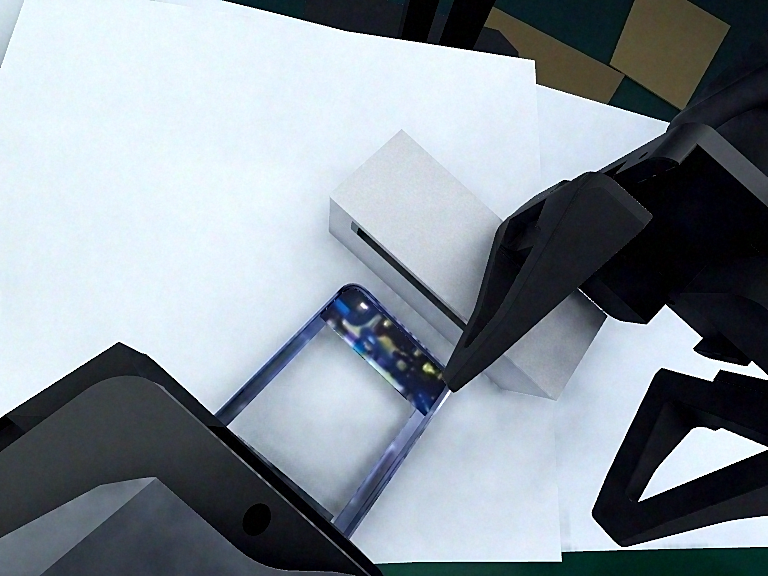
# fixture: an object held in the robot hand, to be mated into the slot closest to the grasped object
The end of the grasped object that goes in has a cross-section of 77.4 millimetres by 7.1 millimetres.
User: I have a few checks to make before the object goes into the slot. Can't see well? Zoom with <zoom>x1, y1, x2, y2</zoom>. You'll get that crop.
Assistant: <zoom>200, 50, 610, 460</zoom>
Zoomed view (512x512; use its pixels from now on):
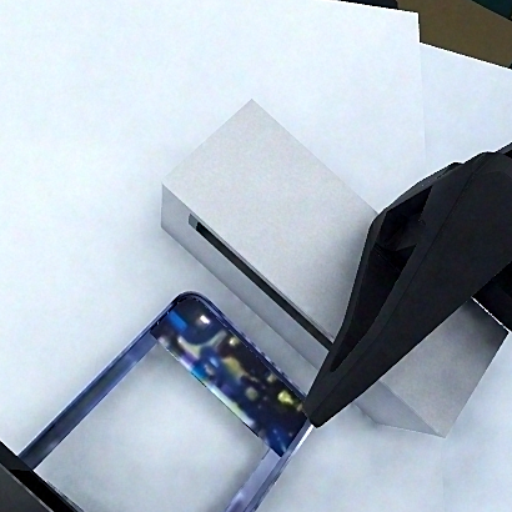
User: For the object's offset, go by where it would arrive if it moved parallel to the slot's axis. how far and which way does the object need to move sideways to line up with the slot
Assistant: 8.1 mm left
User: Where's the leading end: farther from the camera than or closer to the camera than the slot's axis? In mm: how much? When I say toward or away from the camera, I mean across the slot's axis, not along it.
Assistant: farther, 21.3 mm
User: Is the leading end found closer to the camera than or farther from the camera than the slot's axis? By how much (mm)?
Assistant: farther, 21.3 mm
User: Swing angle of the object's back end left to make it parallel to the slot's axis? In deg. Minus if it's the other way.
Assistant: 0
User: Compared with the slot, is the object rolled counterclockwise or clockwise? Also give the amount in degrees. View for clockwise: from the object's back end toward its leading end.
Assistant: clockwise, 5 degrees
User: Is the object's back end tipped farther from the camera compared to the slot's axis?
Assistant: no
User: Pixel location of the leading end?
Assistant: (256, 348)
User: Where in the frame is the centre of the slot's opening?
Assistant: (274, 295)
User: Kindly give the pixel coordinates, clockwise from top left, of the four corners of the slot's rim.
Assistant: (198, 220), (357, 365), (346, 366), (195, 229)
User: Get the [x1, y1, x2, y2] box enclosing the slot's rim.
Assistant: [195, 220, 357, 366]
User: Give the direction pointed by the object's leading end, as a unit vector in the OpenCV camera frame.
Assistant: [0.64, -0.68, 0.36]
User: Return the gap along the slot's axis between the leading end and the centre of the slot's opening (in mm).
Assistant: 15.0 mm
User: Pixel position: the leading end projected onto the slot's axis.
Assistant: (248, 324)
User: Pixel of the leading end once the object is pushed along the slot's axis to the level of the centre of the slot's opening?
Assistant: (278, 322)
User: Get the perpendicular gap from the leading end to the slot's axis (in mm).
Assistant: 22.8 mm
